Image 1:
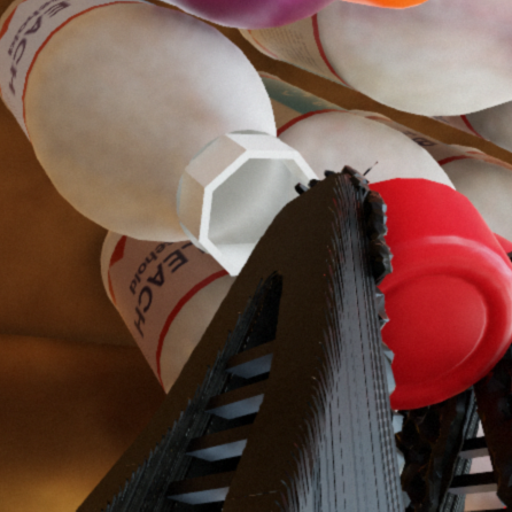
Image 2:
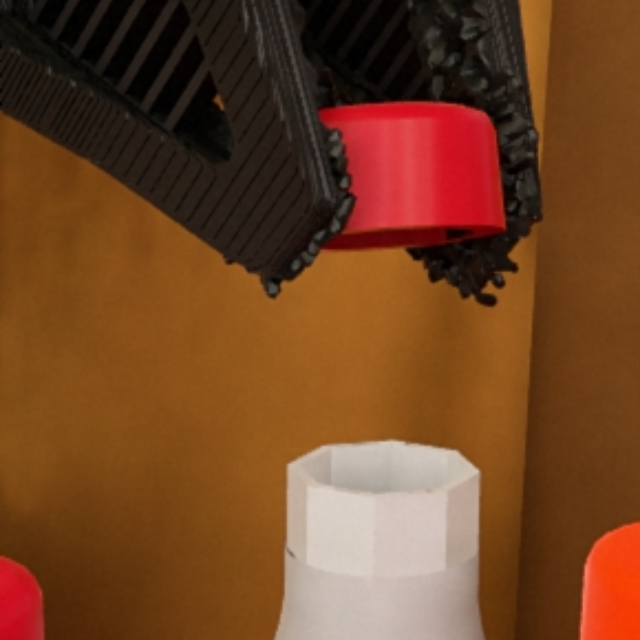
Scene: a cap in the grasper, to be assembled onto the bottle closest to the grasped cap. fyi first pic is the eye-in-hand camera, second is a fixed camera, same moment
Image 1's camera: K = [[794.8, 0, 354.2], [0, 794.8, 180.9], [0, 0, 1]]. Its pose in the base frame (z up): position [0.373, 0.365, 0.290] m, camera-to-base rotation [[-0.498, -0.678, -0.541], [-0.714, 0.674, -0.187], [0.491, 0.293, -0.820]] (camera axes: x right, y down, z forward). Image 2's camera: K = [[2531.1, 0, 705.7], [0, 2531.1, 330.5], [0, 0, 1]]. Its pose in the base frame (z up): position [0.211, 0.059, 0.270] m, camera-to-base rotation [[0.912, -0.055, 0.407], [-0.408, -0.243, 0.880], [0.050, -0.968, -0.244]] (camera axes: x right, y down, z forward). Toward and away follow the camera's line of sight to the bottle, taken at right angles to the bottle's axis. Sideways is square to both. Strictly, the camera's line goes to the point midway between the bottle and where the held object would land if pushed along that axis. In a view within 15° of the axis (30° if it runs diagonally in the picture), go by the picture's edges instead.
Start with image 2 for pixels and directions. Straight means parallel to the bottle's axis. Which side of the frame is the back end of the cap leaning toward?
Left
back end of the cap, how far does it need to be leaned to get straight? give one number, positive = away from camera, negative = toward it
-18°
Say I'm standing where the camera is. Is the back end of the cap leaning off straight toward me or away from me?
Away
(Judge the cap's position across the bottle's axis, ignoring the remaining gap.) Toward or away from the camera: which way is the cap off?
Toward the camera
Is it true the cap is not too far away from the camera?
Yes
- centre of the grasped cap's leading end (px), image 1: (391, 267)
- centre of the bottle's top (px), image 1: (264, 213)
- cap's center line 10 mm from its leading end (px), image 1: (412, 311)
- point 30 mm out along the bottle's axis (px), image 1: (349, 283)
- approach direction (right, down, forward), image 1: [-0.49, -0.29, 0.82]
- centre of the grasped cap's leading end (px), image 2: (384, 239)
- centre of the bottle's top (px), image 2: (384, 468)
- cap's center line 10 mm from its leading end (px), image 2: (378, 157)
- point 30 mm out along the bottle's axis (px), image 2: (389, 236)
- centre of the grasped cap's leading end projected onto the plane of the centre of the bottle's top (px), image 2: (380, 483)
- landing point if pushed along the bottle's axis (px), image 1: (296, 199)
